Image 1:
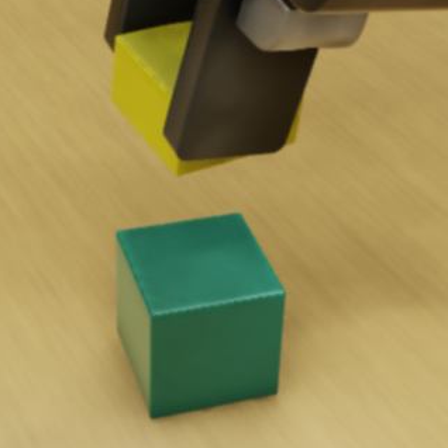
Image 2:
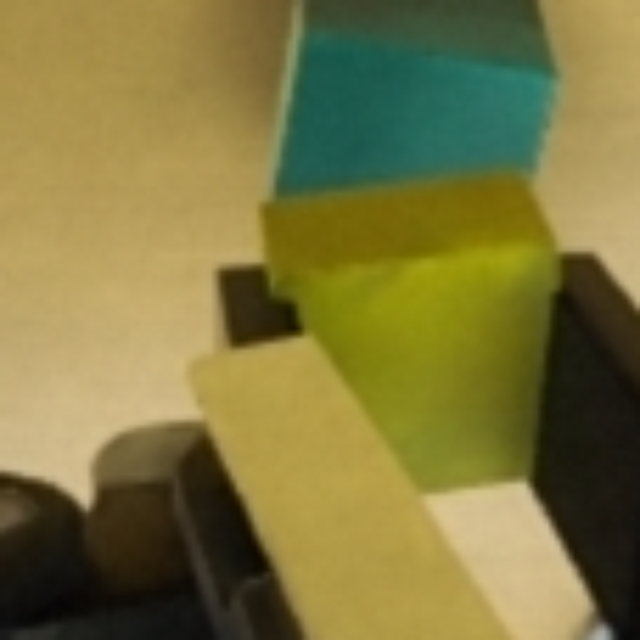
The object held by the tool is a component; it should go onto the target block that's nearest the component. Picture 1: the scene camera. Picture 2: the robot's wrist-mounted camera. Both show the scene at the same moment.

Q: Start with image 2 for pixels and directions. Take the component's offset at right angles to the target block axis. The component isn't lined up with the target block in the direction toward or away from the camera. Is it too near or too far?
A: Too near
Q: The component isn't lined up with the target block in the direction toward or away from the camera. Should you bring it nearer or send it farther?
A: Farther
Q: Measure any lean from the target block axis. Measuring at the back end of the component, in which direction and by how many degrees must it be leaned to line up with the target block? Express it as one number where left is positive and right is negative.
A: +8°
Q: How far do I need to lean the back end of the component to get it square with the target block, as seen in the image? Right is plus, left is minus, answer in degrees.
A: -8°
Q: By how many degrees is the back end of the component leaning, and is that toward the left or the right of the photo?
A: 8°, toward the right.
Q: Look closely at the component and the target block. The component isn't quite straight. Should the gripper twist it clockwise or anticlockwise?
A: clockwise
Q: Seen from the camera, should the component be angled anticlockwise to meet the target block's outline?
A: No
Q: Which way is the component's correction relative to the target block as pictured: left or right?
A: Right
